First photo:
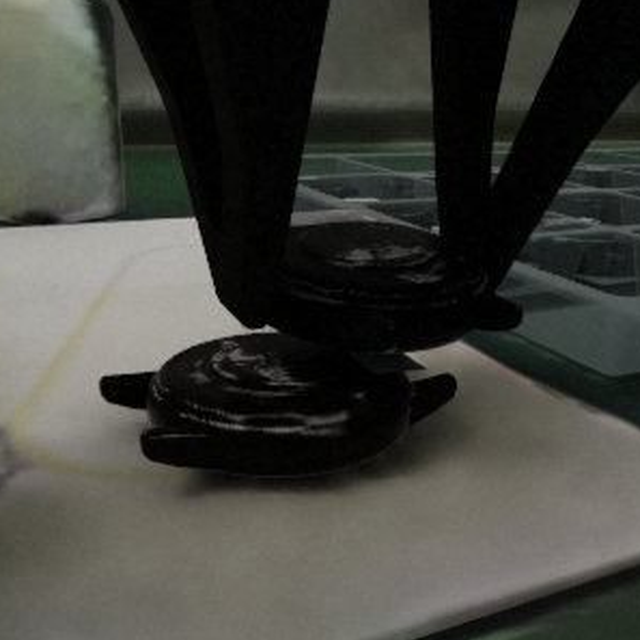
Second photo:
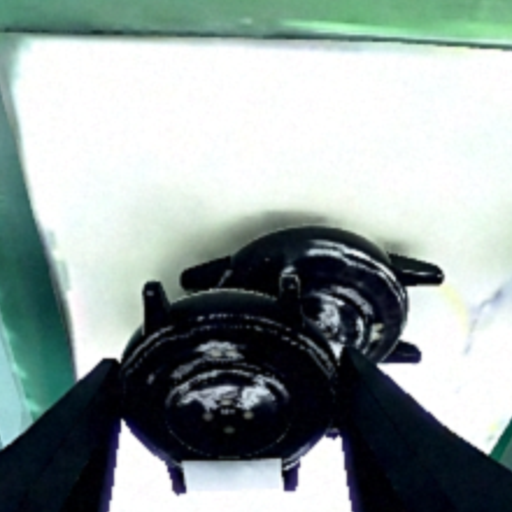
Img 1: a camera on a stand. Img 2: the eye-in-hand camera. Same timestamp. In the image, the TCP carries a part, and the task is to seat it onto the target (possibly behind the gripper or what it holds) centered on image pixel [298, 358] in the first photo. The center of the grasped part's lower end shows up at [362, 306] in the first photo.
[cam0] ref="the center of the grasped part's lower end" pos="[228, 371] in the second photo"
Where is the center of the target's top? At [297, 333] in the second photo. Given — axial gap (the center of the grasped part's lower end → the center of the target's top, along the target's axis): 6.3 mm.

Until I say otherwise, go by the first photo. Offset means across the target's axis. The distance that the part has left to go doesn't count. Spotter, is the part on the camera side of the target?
No
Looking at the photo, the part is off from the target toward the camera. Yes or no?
No
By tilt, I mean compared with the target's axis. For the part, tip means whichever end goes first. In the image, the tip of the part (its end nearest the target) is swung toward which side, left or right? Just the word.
left
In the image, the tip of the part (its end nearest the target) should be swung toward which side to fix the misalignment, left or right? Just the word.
right
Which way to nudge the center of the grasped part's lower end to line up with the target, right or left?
Left
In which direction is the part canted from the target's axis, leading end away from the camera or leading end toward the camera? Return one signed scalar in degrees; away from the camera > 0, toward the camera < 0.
+6
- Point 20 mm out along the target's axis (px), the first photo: [298, 243]
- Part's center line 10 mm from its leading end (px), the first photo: [367, 254]
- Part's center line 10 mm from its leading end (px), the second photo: [228, 407]
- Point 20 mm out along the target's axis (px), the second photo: [309, 412]
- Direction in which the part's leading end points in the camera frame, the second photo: [0.01, -0.46, 0.89]
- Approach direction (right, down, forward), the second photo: [0.00, -0.57, 0.82]
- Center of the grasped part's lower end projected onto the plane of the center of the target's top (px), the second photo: [228, 348]
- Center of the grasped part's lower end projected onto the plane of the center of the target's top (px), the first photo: [361, 339]
